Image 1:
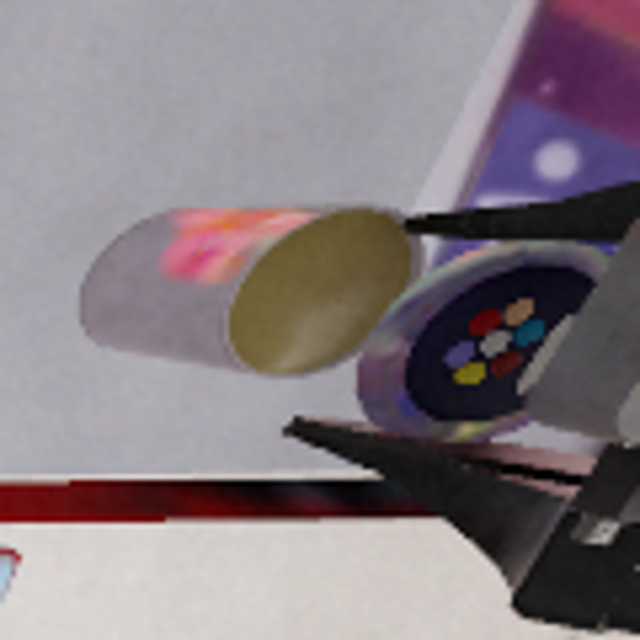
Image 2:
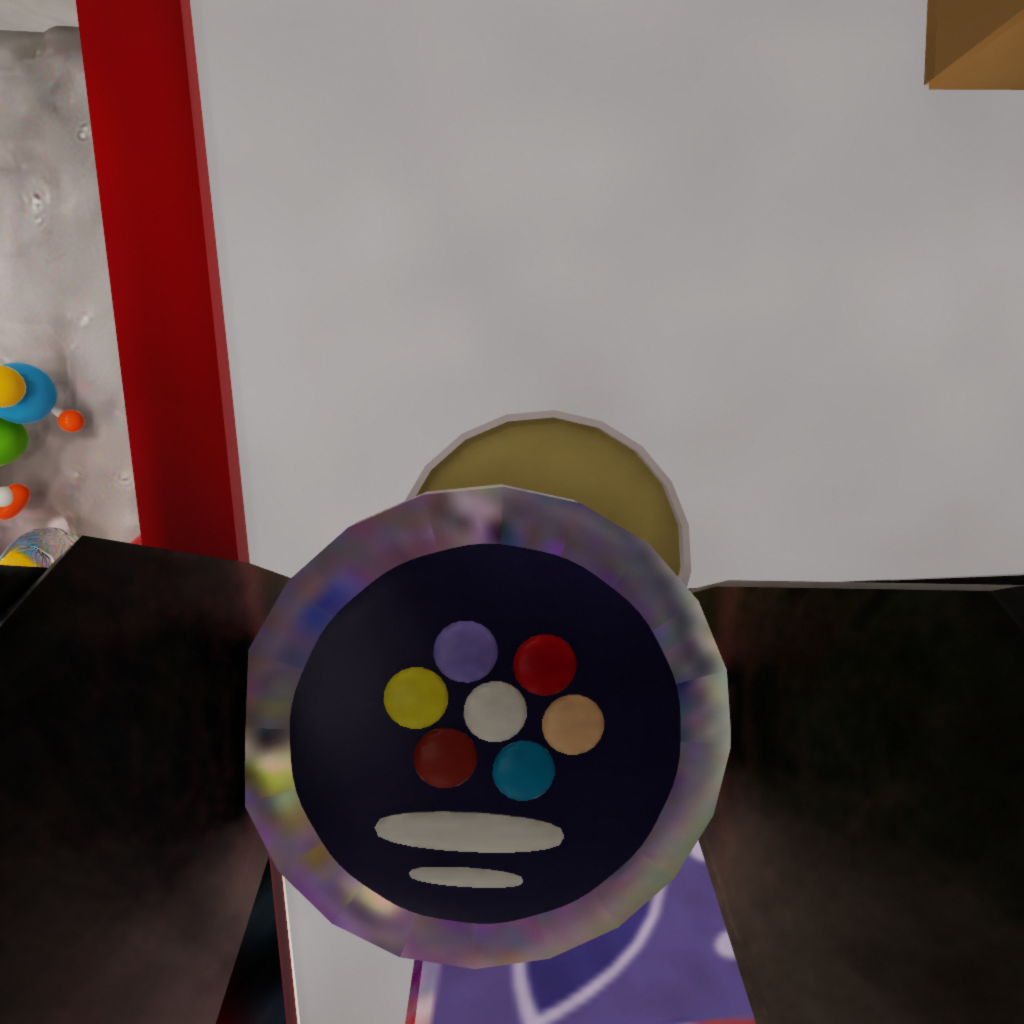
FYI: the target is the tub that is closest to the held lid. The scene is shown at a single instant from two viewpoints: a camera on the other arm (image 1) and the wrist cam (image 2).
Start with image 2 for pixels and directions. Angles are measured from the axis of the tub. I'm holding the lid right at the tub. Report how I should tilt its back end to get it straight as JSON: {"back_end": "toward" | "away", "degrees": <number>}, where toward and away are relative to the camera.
{"back_end": "away", "degrees": 2}

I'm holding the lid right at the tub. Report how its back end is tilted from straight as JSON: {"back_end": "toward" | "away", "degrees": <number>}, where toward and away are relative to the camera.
{"back_end": "toward", "degrees": 2}

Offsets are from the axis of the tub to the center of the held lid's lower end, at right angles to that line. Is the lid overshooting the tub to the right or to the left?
left

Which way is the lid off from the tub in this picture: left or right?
left

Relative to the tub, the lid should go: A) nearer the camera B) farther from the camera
A
